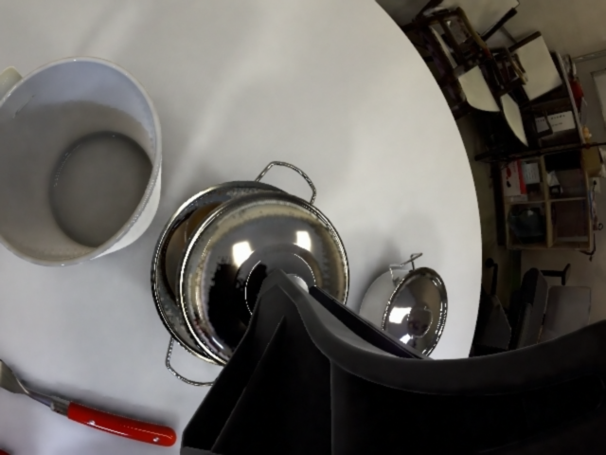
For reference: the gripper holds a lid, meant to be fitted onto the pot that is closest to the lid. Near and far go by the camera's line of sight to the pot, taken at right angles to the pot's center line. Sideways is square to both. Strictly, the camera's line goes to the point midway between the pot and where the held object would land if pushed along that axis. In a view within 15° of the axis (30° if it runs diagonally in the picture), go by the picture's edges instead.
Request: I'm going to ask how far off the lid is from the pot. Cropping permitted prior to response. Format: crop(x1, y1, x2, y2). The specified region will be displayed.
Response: crop(80, 85, 450, 455)
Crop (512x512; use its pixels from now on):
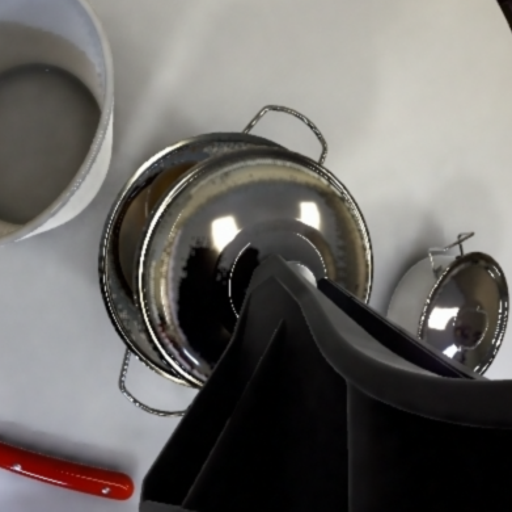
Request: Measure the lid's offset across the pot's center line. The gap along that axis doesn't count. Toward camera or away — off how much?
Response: 12 mm away from the camera.
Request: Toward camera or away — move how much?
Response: 12 mm toward the camera.
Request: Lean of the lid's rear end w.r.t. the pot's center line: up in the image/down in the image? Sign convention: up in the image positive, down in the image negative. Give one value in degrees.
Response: 0.0
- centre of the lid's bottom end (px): (266, 279)
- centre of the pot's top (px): (235, 267)
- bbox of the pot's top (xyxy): [100, 132, 346, 390]
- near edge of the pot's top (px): (110, 206)
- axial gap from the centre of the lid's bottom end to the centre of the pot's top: 3 mm
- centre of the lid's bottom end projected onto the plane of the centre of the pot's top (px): (263, 278)
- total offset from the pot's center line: 12 mm
